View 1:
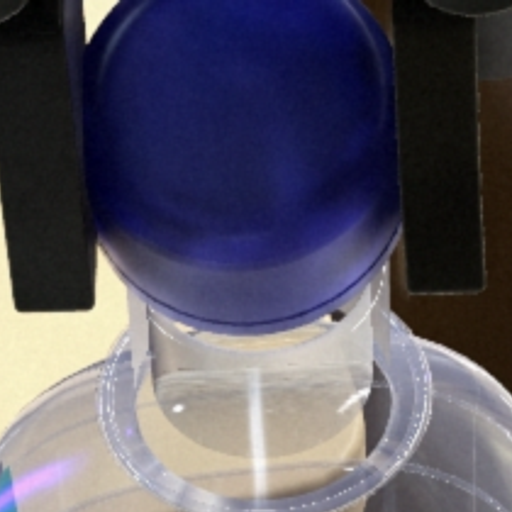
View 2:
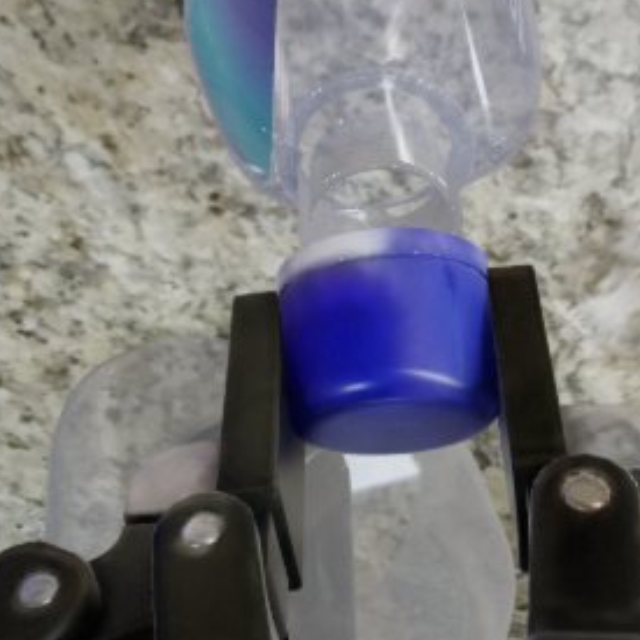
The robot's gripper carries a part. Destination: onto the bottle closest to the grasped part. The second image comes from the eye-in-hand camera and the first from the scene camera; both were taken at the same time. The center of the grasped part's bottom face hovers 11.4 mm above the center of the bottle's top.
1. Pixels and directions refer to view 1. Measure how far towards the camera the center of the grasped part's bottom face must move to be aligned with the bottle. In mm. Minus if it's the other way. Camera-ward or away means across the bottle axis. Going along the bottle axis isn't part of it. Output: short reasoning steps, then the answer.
View 1: leading end at (247, 179), bottle at (256, 264)
View 2: leading end at (381, 274), bottle at (381, 228)
Let g be the gap along the axis, d the offset away from view 1's camera, and s the offset to the right in view 1
s ≈ -0.4 mm
In view 1 it looks 8.0 mm out along the axis: 0.67 g + 0.75 d = 8.0
In view 2 it looks 6.6 mm out along the axis: 0.62 g - 0.79 d - 0.06 s = 6.6
Solving: g = 11.3 mm, d = 0.6 mm
=> +0.6
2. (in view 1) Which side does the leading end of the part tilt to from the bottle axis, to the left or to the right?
right
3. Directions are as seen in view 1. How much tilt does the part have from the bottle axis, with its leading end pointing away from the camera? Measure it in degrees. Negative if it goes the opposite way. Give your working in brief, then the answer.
If it were straight, the part would be seen about 43° from end-on
It's seen about 18° from end-on
Its back end leans 43 - 18 = 25° nearer to the camera, so its leading end points further from the camera
=> +25
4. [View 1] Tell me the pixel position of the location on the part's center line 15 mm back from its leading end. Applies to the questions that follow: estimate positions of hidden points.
(239, 128)
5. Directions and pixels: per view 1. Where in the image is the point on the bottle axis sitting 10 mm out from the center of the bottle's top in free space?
(253, 193)
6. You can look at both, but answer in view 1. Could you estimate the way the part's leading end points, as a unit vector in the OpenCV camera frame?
[0.10, 0.25, 0.96]
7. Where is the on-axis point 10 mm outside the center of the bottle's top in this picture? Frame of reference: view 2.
(384, 270)
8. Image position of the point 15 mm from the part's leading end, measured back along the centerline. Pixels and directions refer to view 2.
(390, 372)
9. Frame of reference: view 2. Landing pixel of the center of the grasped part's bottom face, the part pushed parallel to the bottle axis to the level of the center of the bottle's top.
(377, 225)
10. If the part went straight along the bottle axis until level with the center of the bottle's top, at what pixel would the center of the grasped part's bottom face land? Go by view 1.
(252, 260)
